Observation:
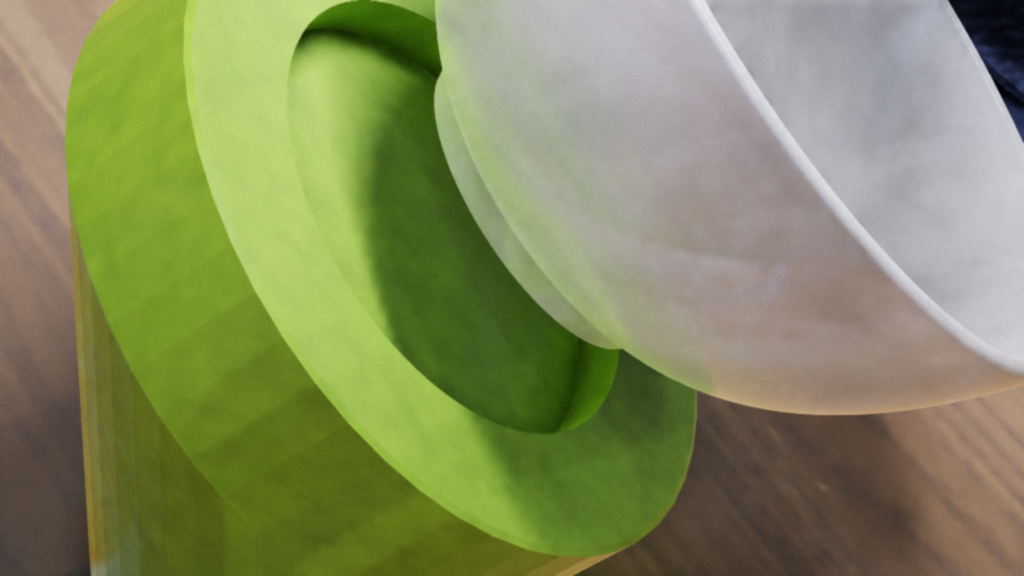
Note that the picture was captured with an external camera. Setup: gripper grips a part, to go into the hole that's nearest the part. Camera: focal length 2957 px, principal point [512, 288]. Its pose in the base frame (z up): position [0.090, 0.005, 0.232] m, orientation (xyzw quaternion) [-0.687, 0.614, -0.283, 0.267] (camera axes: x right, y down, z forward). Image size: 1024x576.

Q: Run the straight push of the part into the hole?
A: Not yet. Tilt the part's tail end 8 degrees toward the viewer, pivoting on its leading end. Shift the part 6 mm toward the top of the picture and 17 mm toward the viewer. Then push it straight in.
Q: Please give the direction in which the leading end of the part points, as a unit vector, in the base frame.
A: [-0.13, 0.73, -0.67]
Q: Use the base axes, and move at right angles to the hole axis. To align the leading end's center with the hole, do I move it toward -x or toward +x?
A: -x
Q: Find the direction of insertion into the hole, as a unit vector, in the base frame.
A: [0.00, 0.70, -0.72]
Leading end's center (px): [539, 204]
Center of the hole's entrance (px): [461, 212]
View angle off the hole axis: 59 degrees
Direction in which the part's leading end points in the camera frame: [-0.78, 0.50, 0.38]
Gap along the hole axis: 5 mm
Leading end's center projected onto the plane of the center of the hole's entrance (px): [520, 216]
